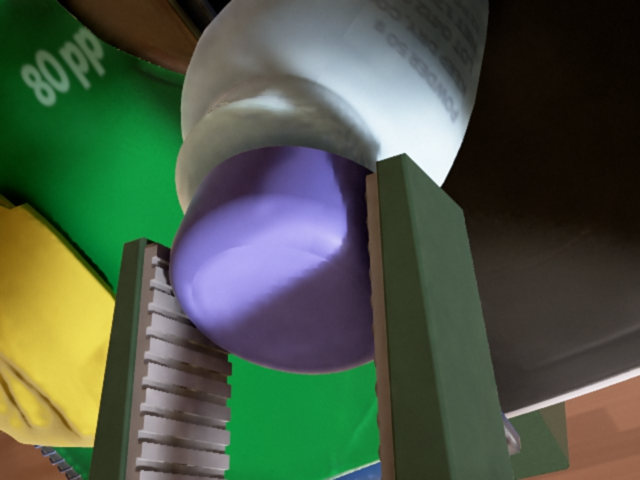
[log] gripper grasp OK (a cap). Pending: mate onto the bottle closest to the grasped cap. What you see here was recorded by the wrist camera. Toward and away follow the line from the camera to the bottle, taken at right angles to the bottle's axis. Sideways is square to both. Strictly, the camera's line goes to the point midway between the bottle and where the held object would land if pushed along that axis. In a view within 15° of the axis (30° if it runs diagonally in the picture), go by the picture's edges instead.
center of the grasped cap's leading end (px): x=304, y=238
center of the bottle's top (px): x=268, y=196
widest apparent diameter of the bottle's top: 201 px
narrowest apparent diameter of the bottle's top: 167 px
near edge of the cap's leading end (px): x=356, y=160
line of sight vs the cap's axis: 46.3°
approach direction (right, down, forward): [0.23, -0.51, 0.83]
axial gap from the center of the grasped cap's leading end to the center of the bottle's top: 7 mm
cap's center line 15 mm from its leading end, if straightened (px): x=281, y=285
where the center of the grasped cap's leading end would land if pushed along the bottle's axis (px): x=313, y=219
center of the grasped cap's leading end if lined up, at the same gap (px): x=256, y=215

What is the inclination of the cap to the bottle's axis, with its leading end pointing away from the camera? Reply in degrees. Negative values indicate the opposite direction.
-10.9

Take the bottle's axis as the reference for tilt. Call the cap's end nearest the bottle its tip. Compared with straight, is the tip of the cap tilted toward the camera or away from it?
The tip is tilted 10.9° toward the camera.

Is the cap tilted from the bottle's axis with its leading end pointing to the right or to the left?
left

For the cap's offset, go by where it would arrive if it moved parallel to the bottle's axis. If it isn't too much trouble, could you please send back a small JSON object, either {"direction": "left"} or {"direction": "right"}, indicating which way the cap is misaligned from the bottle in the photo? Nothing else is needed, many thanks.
{"direction": "right"}
